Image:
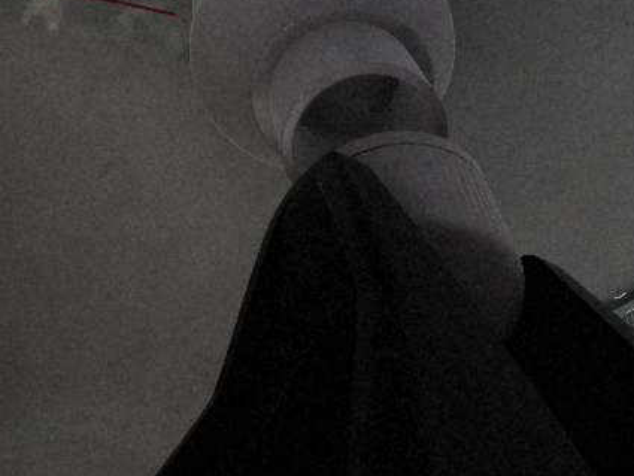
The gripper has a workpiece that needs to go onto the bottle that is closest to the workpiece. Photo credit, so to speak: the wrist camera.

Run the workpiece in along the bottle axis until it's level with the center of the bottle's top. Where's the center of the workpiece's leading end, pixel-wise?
(387, 208)
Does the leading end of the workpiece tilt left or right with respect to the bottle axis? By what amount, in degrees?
Right, 4°
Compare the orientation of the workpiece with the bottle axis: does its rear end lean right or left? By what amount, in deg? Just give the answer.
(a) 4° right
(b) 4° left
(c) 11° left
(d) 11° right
b
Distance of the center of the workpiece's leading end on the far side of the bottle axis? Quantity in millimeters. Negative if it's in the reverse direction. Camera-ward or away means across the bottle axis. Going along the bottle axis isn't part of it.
+11
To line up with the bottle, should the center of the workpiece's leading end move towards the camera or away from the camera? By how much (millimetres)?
Towards, 11 mm
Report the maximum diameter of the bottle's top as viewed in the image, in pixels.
171 px
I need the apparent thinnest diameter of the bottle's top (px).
148 px
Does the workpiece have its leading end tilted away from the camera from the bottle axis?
No
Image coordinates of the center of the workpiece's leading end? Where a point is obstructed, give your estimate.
(391, 217)
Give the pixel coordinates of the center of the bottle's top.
(367, 141)
